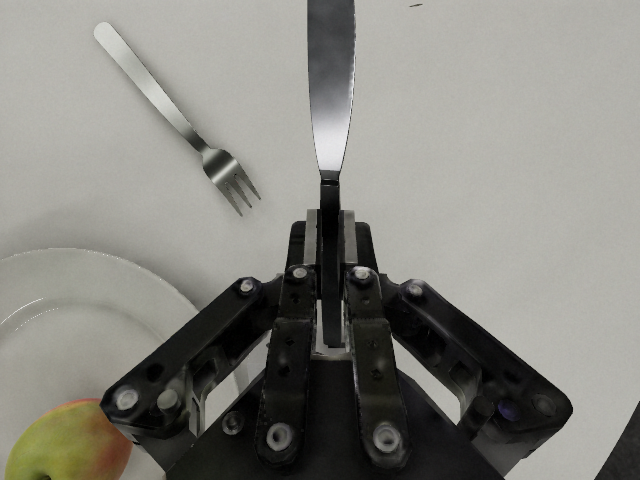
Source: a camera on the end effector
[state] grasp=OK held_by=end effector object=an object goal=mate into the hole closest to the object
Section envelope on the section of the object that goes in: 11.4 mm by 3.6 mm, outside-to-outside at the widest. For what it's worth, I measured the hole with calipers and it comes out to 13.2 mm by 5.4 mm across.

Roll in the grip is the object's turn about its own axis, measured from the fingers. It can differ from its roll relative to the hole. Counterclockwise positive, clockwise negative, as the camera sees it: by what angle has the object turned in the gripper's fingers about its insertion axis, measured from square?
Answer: -12.0°
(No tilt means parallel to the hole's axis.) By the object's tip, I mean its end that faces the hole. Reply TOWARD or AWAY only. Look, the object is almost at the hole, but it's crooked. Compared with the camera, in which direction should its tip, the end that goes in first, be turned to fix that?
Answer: TOWARD
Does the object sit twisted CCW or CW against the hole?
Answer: It sits twisted 11.6° CW.
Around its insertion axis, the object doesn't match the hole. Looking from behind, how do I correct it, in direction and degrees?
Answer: Counter-clockwise by 11.6°
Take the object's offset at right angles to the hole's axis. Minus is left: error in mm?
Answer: -3.8 mm
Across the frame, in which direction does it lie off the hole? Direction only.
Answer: left
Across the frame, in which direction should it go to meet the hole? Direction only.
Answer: right
